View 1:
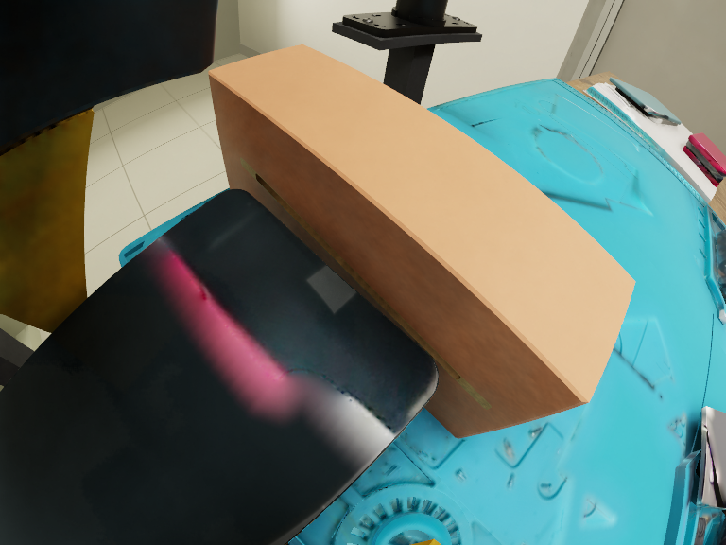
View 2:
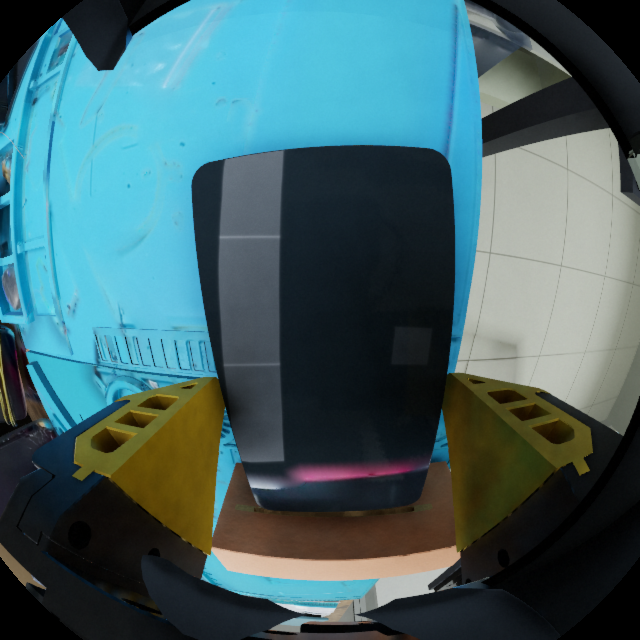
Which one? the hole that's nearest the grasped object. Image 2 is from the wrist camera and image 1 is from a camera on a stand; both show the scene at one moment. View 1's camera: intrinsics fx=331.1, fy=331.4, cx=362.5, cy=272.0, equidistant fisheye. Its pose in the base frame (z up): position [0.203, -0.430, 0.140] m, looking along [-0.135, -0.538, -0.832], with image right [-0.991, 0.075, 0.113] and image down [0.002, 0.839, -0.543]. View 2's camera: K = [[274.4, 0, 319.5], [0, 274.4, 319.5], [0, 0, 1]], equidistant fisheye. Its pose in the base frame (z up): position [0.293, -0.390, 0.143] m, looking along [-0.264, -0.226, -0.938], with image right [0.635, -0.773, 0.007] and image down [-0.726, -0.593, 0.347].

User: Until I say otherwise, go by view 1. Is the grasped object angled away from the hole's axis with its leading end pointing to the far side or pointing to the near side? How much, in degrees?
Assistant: near side, 2 degrees
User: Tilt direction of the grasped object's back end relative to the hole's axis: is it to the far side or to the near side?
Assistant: far side
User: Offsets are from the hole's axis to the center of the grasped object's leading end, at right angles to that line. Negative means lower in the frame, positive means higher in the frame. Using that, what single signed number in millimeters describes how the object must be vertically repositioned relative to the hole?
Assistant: -1.2 mm
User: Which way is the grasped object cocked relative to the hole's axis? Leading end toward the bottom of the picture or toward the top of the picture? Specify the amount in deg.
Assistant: up, 5 degrees
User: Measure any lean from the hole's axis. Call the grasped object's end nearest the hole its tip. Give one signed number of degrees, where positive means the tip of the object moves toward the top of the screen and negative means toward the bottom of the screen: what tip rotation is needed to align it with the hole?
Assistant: -5
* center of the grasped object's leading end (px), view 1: [327, 264]
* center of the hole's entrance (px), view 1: [340, 261]
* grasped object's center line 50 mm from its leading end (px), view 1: [173, 398]
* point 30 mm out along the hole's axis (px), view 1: [241, 330]
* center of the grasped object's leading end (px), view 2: [338, 510]
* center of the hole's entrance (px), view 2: [335, 514]
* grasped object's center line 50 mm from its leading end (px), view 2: [335, 440]
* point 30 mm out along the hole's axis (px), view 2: [338, 481]
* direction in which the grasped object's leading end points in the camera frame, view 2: [0.06, 0.96, 0.28]
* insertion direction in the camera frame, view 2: [-0.01, 0.94, 0.35]
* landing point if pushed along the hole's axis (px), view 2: [338, 513]
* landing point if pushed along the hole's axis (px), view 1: [336, 258]
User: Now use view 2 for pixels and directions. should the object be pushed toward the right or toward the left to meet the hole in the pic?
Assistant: toward the left
